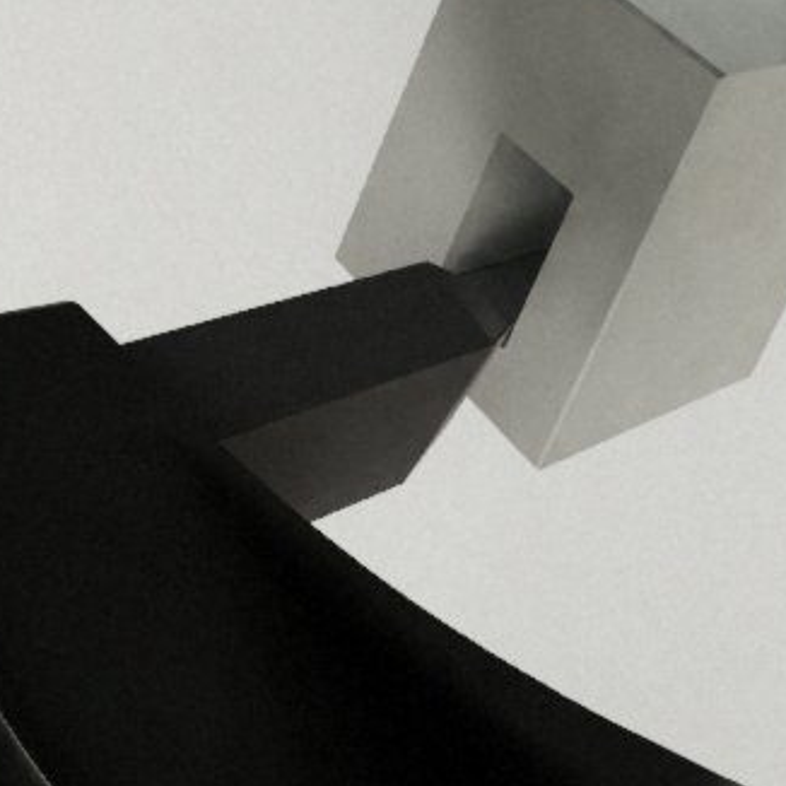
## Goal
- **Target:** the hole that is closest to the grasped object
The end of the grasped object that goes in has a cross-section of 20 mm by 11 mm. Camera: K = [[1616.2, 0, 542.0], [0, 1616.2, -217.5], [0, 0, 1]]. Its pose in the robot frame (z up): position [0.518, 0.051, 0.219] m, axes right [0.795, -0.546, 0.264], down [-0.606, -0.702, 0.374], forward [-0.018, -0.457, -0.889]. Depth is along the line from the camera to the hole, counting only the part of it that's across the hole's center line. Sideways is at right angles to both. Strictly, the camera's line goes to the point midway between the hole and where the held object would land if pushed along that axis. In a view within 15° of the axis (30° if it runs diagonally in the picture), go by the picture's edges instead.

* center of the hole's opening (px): (502, 240)
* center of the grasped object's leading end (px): (467, 353)
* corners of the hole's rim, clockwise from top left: (501, 130), (574, 195), (503, 350), (434, 281)
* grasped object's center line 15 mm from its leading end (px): (363, 390)
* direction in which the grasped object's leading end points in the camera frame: [0.63, 0.04, 0.78]
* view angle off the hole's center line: 43 degrees
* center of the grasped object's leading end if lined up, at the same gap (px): (414, 263)
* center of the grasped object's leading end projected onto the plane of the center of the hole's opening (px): (554, 323)

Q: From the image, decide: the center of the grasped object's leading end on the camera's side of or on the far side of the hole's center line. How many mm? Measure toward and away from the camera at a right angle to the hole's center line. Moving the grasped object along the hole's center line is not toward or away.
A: 4.2 mm to the camera's side

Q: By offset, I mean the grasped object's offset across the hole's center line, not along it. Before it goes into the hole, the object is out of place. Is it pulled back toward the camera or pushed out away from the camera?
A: Pulled back

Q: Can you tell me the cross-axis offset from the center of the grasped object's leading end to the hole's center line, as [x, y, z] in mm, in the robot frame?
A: [-0.1, 6.1, -9.1]

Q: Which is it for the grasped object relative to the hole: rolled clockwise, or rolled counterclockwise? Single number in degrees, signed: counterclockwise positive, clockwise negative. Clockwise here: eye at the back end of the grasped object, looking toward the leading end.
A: -8

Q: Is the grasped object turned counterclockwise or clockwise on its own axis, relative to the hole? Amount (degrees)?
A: 8 degrees clockwise

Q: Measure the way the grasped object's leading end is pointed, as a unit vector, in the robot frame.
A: [0.46, -0.73, -0.51]
